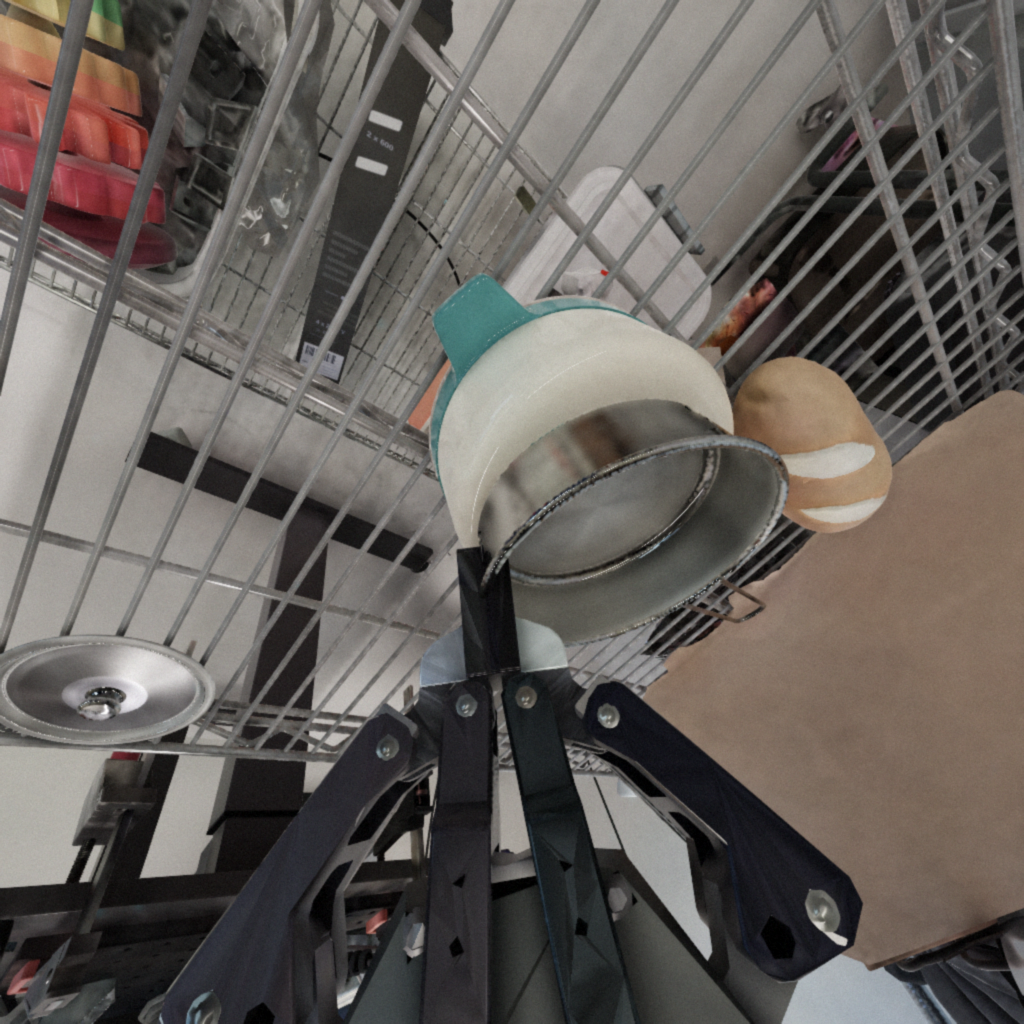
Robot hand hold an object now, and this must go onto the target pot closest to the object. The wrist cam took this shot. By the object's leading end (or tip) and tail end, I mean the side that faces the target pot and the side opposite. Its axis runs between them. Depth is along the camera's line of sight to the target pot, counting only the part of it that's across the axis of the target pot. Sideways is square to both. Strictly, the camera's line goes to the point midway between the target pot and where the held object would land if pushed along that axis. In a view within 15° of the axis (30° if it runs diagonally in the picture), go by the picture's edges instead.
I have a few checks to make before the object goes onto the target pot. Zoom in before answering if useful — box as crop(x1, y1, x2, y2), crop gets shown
crop(270, 90, 840, 660)
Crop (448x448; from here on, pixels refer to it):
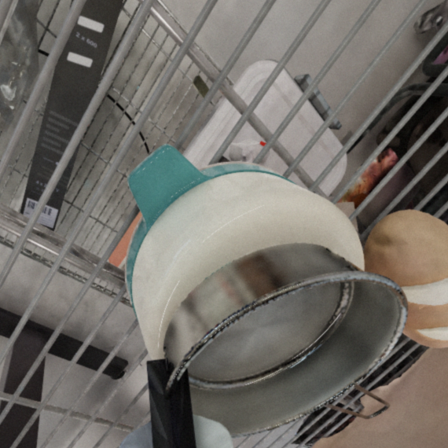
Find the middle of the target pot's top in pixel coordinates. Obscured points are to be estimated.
(264, 320)
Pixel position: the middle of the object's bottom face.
(256, 325)
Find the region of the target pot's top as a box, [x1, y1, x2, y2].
[158, 209, 362, 397]
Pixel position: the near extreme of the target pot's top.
(204, 242)
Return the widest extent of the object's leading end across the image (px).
200 px
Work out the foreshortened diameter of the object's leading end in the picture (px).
117 px
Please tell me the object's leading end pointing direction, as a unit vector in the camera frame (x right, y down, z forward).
[-0.29, -0.72, 0.63]
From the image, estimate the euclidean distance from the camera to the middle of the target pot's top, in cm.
16.9 cm
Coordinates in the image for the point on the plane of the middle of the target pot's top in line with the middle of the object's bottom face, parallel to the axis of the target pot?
(245, 310)
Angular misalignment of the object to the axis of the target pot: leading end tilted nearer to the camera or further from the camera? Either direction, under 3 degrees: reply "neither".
nearer
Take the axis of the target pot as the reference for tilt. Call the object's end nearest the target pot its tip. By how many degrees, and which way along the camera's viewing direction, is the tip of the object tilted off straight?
10° toward the camera
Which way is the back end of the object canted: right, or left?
It's canted left.
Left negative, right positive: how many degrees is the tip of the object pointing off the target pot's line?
6°
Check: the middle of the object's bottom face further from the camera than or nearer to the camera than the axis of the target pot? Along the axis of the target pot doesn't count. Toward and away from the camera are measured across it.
nearer
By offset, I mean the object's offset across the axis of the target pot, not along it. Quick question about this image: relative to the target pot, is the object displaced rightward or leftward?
It's displaced leftward.
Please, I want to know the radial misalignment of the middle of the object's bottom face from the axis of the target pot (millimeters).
13.9 mm
